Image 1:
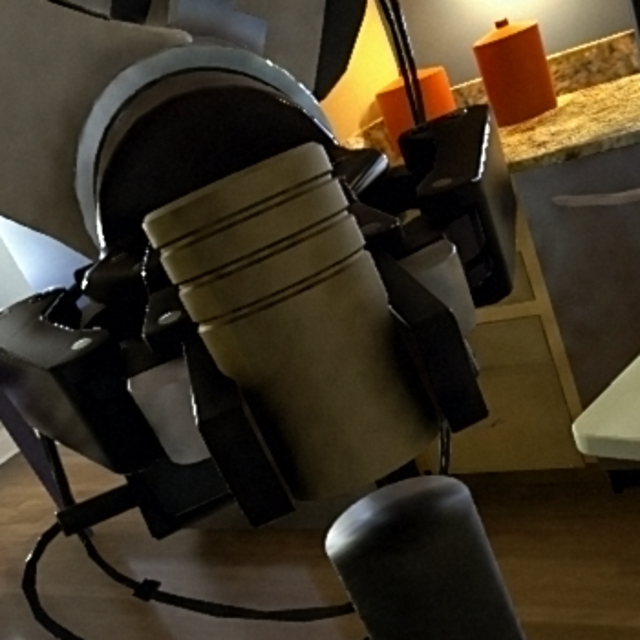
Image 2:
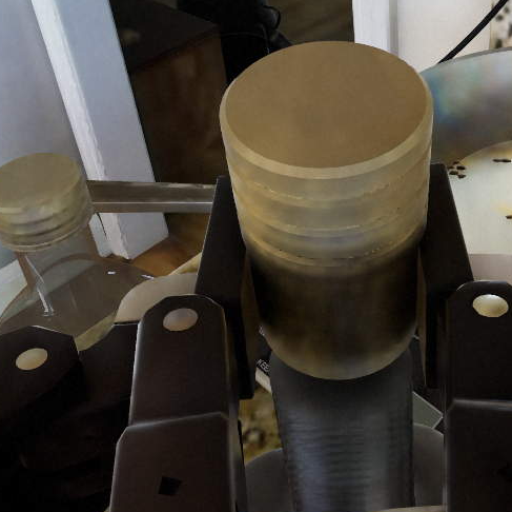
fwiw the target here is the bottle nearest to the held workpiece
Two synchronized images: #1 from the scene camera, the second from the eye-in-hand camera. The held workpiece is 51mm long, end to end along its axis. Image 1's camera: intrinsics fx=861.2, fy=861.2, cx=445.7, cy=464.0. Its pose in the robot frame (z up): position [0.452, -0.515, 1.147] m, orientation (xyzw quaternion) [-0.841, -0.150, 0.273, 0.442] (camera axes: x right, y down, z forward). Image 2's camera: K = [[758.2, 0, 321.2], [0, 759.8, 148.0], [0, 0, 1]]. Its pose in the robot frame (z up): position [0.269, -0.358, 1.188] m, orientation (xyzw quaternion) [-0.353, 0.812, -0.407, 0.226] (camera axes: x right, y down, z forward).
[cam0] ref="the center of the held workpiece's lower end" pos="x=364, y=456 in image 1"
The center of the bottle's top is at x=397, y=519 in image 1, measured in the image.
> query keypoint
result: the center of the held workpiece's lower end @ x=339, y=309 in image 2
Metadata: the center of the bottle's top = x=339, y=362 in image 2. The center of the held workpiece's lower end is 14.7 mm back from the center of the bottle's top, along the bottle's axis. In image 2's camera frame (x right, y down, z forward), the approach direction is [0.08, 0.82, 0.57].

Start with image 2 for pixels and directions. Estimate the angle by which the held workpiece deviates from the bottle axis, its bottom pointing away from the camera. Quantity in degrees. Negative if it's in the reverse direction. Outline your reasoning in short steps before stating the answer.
If it were straight, the held workpiece would be seen about 44° from end-on
It's seen about 36° from end-on
Its back end leans 44 - 36 = 8° closer to the camera, so its bottom points farther from the camera
Answer: 8
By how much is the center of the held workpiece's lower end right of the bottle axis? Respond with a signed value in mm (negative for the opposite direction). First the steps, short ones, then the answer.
Bottom at x=339, y=309, bottle at x=339, y=362
Gap along the axis ≈ 14.7 mm
Pushed straight on, it lands at x=343, y=360
Its miss has a component of 4.2 px right
Scale that way ≈ 4.99 px/mm
Offset = 4.2 / 4.99 = 0.8 mm
Answer: 0.8
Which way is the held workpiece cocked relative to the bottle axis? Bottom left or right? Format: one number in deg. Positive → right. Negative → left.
-1
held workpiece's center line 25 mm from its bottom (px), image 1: x=303, y=329
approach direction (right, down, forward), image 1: [0.33, 0.83, 0.46]
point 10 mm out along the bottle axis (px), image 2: x=336, y=328
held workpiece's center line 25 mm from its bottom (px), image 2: x=333, y=220
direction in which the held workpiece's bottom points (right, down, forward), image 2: [0.05, 0.74, 0.67]
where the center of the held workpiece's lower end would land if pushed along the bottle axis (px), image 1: x=394, y=522
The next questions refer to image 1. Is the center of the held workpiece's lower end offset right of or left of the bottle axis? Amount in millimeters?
0.8 mm left
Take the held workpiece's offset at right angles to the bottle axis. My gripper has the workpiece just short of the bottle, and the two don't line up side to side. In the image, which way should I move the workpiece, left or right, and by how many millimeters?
Right, 0.8 mm
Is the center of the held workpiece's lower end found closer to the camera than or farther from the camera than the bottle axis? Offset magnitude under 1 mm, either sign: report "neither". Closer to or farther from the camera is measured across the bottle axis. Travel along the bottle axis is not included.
neither
